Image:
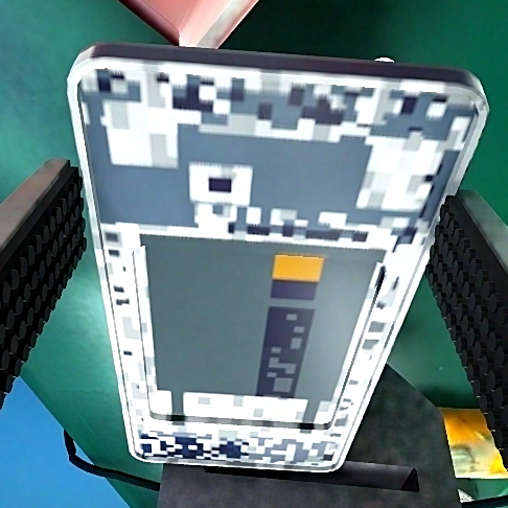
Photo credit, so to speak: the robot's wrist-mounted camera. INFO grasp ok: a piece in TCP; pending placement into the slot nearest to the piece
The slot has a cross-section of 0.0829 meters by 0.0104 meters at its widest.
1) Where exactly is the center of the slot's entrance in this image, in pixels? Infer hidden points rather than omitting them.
[312, 469]
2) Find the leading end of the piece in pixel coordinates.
[235, 459]
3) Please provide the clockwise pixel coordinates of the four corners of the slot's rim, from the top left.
[206, 447], [416, 467], [420, 492], [203, 472]
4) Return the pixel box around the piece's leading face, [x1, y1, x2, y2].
[142, 446, 329, 472]
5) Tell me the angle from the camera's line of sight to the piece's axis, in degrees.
25.1
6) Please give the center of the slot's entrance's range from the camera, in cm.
25.4 cm
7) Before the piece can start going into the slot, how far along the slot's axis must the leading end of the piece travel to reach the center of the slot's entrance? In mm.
1.6 mm
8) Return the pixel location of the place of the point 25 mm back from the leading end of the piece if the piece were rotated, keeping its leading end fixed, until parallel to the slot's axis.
[241, 424]
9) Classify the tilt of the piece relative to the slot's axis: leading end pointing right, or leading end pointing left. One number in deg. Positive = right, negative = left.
+0.7
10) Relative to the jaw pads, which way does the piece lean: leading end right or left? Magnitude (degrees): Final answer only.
0.5 degrees left
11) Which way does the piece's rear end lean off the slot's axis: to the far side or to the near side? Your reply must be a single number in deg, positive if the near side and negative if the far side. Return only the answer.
+4.4
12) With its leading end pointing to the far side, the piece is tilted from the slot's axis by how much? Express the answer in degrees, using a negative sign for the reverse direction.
+4.4
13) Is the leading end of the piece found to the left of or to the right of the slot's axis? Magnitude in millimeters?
29.2 mm left
